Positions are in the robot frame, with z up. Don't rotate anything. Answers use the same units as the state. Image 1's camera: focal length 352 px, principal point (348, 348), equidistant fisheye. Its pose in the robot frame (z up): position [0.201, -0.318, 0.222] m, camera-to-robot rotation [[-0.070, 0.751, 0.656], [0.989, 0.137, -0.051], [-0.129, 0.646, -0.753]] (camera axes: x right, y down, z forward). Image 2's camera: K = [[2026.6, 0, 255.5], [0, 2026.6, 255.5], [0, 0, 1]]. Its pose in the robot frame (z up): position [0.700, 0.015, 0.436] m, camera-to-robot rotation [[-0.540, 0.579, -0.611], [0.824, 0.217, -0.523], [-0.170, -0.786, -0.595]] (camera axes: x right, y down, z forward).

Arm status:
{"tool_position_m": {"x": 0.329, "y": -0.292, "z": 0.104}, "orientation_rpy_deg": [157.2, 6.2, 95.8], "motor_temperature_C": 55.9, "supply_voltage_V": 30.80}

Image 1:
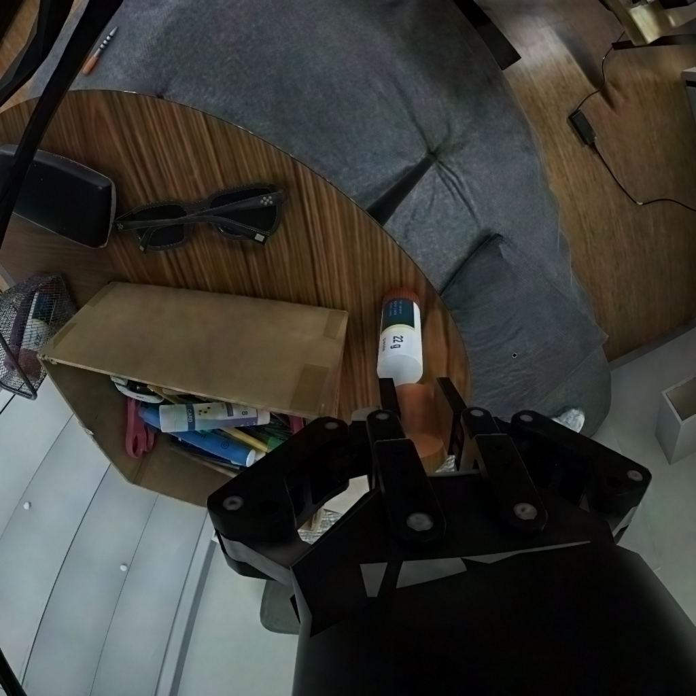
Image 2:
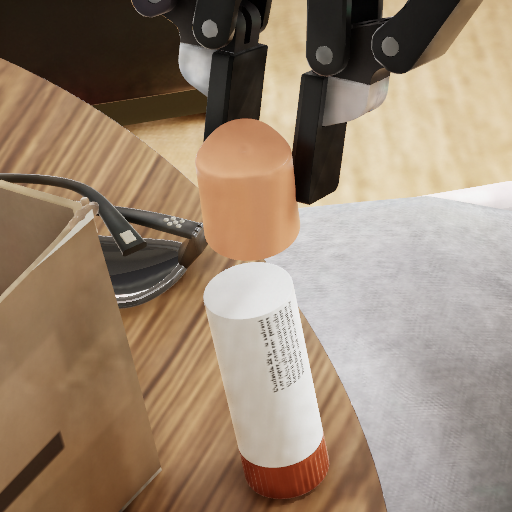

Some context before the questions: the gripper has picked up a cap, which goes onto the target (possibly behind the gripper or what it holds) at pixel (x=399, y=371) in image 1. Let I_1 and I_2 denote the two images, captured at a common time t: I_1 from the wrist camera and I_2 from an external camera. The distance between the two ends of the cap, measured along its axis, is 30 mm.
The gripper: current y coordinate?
-0.292

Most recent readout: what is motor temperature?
55.9 C
